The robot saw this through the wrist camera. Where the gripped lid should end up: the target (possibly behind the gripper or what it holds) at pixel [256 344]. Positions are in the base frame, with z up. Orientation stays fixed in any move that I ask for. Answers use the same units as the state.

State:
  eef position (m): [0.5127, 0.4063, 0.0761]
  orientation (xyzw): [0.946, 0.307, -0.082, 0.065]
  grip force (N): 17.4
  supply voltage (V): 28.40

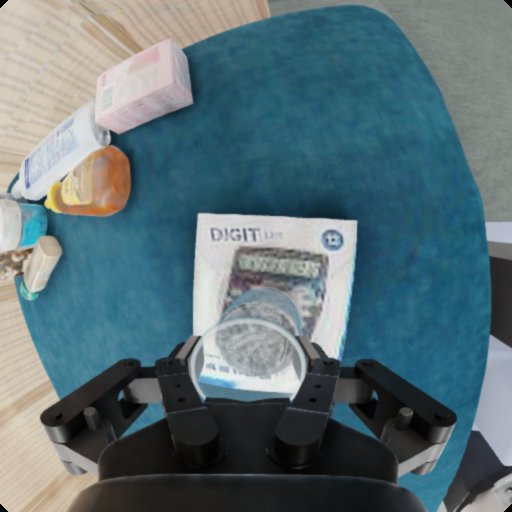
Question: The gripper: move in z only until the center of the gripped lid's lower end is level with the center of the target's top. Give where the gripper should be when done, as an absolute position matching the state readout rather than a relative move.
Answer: [0.5127, 0.4063, 0.0473]
